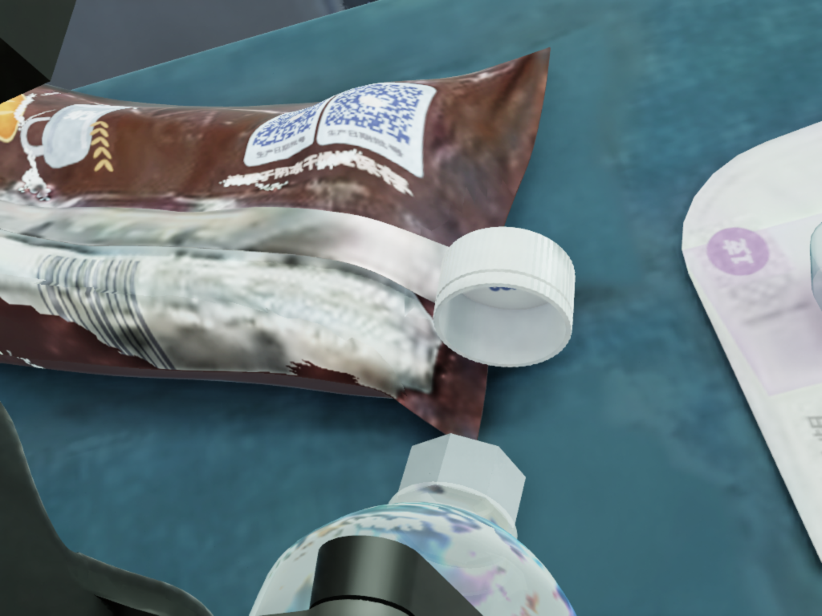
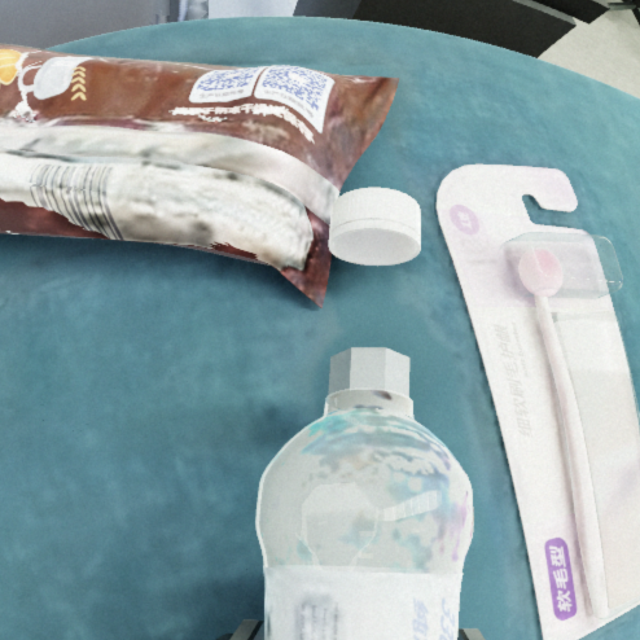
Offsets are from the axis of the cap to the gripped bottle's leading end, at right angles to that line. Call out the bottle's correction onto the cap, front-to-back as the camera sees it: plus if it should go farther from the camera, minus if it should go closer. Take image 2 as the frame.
+7 mm
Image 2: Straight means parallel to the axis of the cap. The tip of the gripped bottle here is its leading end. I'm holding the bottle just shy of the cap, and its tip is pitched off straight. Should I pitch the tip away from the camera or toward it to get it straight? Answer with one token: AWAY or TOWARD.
TOWARD
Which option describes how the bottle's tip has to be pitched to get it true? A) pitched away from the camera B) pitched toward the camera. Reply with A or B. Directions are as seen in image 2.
B
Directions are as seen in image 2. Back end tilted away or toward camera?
toward
